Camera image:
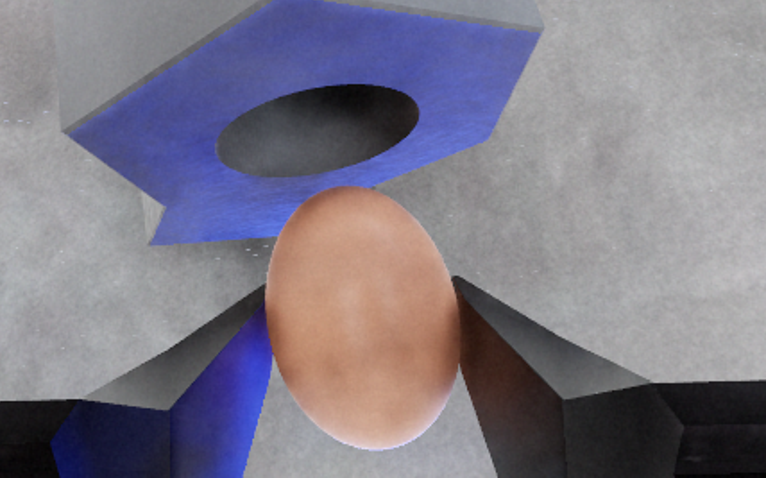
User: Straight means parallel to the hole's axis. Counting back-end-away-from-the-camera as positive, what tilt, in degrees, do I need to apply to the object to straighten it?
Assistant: -29 degrees

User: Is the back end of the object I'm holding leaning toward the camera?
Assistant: No.

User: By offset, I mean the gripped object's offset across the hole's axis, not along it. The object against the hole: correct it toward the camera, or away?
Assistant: away

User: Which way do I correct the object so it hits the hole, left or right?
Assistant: left

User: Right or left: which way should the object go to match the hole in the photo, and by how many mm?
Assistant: Left, 0.7 mm
